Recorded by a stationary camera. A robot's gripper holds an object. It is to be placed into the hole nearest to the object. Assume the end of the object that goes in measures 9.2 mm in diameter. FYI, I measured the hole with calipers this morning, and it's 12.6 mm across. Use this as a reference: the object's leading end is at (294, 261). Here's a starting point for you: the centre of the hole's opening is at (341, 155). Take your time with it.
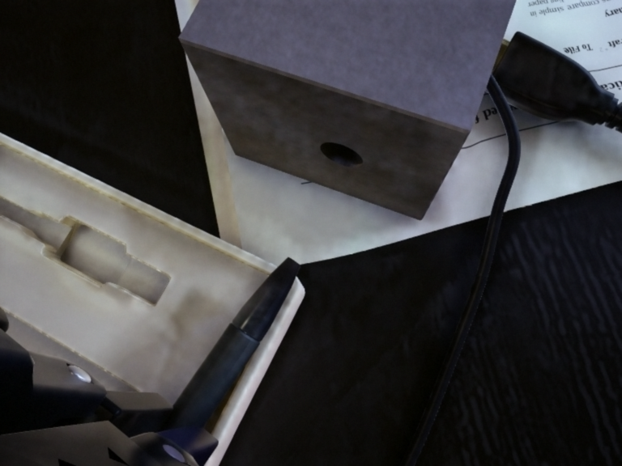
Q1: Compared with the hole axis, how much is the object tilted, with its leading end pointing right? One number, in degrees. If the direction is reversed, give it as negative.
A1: 12
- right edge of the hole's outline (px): (362, 164)
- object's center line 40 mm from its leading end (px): (202, 395)
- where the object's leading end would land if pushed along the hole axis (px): (340, 152)
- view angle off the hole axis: 66°
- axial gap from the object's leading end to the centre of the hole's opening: 32.7 mm
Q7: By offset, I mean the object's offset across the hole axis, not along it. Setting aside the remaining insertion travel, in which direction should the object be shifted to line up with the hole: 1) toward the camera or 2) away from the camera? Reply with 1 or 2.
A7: 2
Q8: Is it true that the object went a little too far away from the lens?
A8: No
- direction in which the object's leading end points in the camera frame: [0.56, -0.82, 0.13]
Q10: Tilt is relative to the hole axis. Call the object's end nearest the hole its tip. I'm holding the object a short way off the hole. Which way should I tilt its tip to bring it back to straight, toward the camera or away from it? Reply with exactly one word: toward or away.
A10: away
